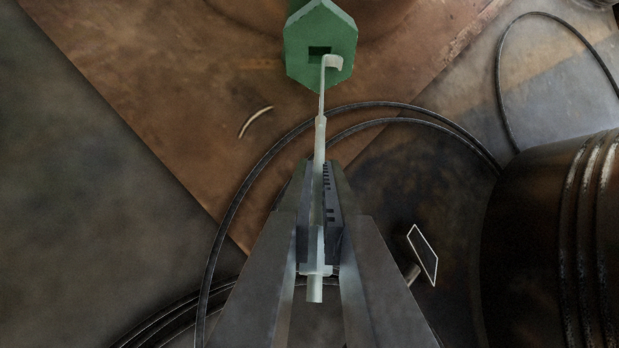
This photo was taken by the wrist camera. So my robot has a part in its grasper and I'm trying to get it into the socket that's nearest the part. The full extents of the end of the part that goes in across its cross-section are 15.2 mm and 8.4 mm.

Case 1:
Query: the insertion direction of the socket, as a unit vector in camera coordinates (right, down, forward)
[0.04, -0.76, 0.65]

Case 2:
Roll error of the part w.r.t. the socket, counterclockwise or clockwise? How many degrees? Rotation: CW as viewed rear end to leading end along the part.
3 degrees clockwise

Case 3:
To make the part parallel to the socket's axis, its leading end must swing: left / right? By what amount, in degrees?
2 degrees left

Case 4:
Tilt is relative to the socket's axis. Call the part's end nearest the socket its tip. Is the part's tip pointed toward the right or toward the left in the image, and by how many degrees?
Toward the right, 2°

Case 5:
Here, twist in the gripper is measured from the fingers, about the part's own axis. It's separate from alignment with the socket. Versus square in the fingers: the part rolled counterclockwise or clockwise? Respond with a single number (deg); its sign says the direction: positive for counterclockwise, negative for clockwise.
-3

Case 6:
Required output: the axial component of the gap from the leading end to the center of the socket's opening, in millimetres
18.0

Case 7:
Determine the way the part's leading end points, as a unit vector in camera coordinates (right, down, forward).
[0.06, -0.85, 0.53]

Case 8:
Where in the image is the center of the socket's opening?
[319, 55]

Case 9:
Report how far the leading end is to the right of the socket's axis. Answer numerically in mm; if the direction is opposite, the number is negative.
+9.2

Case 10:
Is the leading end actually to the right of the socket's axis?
Yes

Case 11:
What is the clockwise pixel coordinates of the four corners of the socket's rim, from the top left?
[307, 46], [332, 46], [331, 64], [307, 63]

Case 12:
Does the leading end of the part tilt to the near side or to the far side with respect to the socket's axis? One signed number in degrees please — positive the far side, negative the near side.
-9

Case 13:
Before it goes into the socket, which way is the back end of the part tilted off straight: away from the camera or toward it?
The back end is tilted 9° away from the camera.

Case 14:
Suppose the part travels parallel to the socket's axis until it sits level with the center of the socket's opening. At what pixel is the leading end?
[331, 51]

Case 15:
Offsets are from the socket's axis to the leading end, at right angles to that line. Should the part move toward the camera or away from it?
away

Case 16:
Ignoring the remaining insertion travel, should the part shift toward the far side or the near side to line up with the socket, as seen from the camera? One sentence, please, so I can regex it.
It should shift toward the far side.
